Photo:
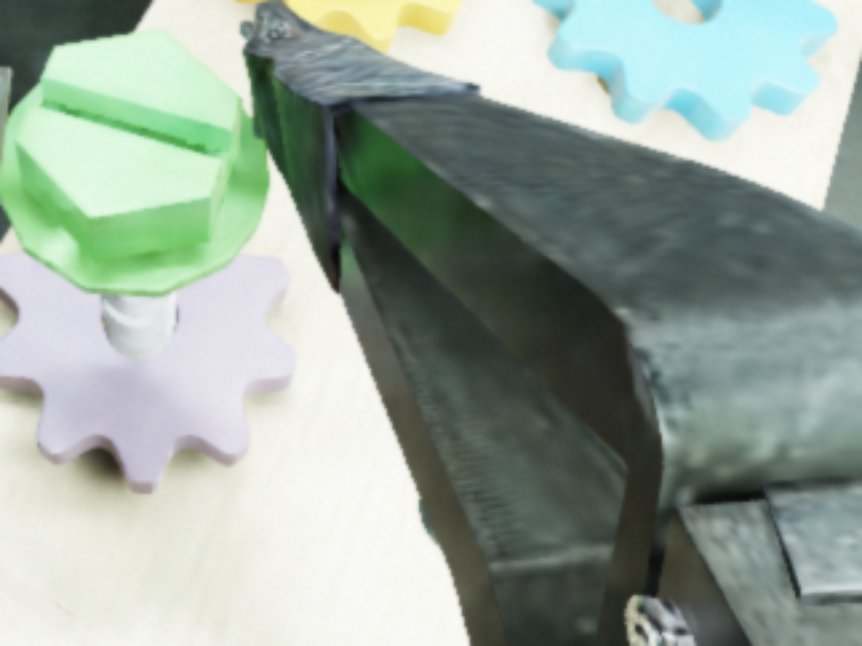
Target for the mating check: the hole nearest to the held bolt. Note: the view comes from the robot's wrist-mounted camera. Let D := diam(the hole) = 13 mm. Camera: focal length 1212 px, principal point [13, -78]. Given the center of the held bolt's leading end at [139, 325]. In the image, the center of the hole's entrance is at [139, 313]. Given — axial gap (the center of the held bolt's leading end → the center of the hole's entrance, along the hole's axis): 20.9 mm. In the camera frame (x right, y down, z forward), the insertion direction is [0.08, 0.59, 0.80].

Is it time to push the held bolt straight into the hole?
Not yet. Tilt the held bolt's upper end 4° nearer to the camera, pivoting on its lower end. Move the held bolt 8.9 mm further from the camera. Then slide it straight in.
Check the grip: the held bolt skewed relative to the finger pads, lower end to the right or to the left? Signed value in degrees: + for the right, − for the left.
+1
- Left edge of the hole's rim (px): [100, 312]
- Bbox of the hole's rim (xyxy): [100, 275, 178, 352]
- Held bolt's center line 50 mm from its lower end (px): [130, 162]
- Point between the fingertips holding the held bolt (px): [120, 56]
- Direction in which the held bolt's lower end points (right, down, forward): [0.10, 0.65, 0.75]
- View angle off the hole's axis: 18°
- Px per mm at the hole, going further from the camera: 5.8
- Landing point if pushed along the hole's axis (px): [139, 366]
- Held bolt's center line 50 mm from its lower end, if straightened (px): [138, 192]
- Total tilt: 5°
